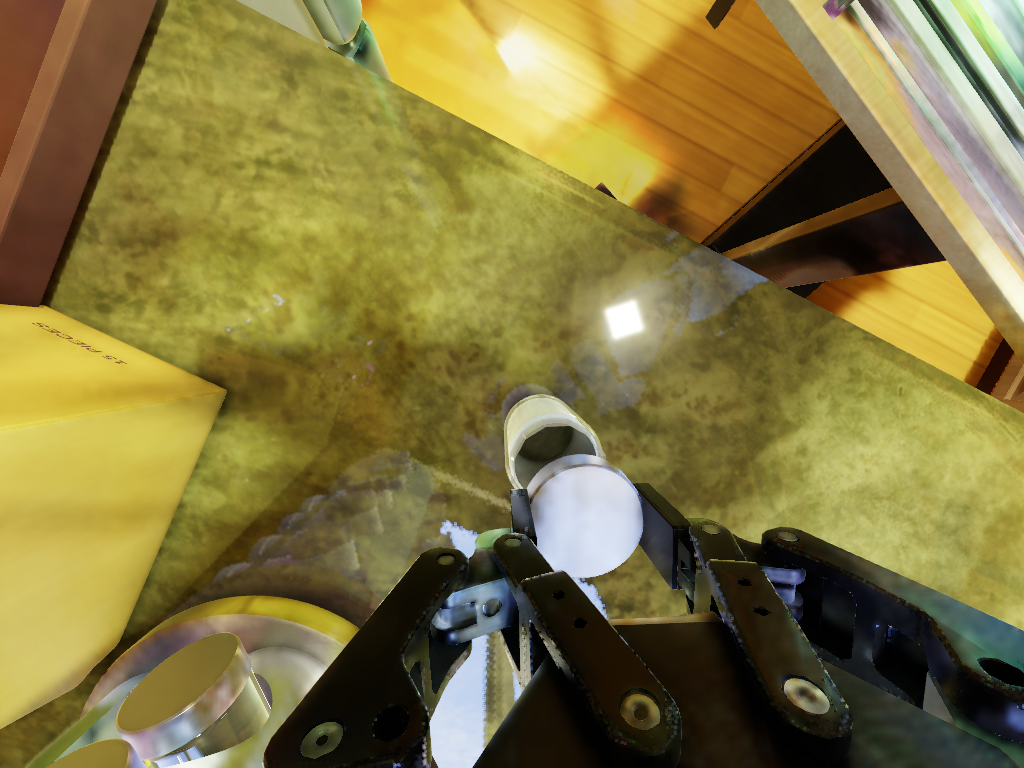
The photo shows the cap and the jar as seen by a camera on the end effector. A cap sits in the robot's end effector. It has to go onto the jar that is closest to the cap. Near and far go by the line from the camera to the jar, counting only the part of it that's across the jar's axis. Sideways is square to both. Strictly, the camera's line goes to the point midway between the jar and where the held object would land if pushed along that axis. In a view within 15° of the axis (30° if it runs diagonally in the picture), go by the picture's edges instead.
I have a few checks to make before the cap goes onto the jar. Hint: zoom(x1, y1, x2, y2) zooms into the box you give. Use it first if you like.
zoom(430, 380, 720, 670)
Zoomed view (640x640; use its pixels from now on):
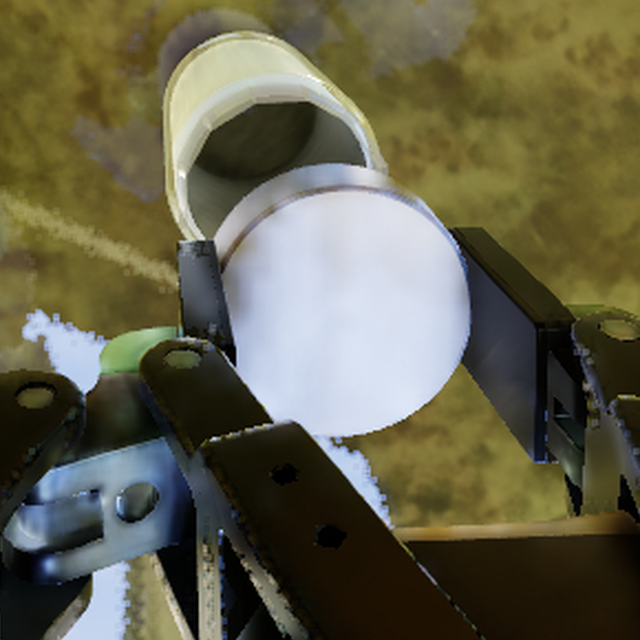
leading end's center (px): [328, 283]
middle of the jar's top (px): [283, 197]
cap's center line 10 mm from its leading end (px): [339, 307]
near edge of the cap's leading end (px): [272, 173]
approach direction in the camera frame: [-0.04, -0.09, 0.99]
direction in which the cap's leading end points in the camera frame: [-0.03, -0.09, 1.00]
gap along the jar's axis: 0.25 cm
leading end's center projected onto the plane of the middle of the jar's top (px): [325, 277]
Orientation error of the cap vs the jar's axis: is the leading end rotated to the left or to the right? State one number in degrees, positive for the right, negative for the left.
0
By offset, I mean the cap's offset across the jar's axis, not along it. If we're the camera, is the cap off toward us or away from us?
away from us
